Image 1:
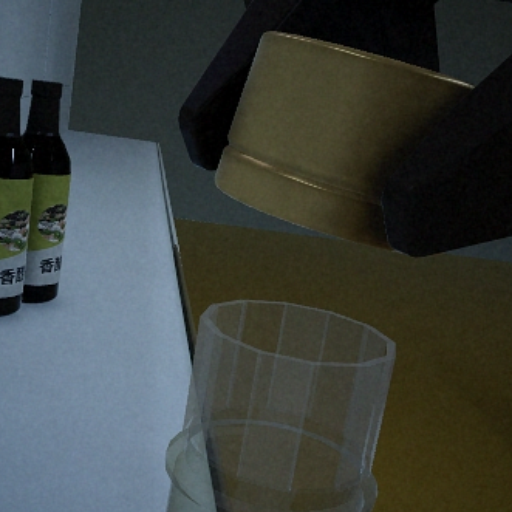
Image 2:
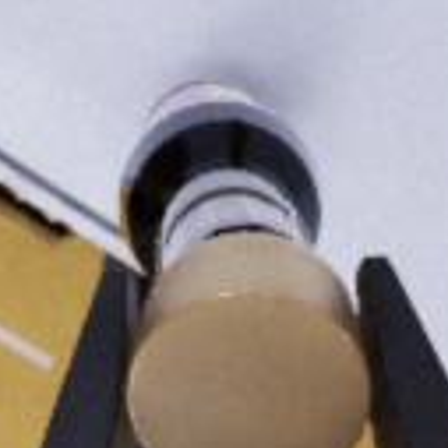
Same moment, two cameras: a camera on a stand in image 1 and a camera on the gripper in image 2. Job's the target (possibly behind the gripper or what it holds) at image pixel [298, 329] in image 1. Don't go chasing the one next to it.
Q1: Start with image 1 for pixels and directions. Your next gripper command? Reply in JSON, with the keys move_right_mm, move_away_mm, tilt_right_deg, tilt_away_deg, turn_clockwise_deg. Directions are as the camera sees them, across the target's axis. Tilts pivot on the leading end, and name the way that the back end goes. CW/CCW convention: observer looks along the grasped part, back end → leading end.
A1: {"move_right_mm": -1.3, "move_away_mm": 0.9, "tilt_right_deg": -7, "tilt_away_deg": -1, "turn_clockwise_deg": 0}
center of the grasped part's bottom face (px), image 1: (328, 216)
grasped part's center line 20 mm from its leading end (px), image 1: (369, 90)
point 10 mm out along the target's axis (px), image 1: (309, 271)
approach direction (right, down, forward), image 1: [-0.14, 0.96, 0.25]
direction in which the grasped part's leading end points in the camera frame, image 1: [-0.27, 0.93, 0.25]
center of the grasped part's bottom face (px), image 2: (249, 332)
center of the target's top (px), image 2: (245, 295)
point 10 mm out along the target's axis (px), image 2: (252, 313)
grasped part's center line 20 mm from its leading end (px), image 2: (253, 391)
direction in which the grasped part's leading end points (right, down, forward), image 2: [-0.06, -0.28, 0.96]
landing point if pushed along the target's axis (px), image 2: (237, 297)
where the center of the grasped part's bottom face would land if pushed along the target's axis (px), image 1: (306, 332)
